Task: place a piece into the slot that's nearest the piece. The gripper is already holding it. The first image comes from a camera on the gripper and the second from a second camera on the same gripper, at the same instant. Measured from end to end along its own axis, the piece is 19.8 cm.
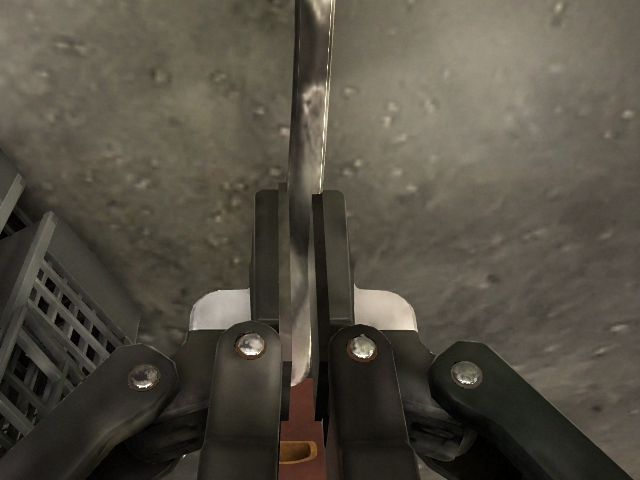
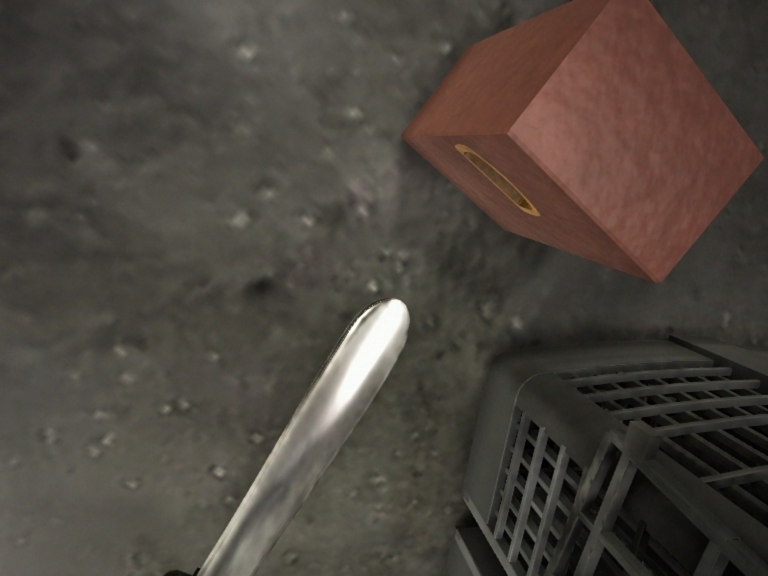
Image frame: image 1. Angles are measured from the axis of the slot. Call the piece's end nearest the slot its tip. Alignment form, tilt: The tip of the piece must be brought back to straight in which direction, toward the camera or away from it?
The tip must be brought back 12° toward the camera.
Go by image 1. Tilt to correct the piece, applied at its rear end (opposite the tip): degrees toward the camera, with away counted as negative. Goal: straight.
-12°
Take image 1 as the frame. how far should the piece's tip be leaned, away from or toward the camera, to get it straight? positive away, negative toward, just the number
-12°
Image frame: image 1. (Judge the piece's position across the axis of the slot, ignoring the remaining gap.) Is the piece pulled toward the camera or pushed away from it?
pushed
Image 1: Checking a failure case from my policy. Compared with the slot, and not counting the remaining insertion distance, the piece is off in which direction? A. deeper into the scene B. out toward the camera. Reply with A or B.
A
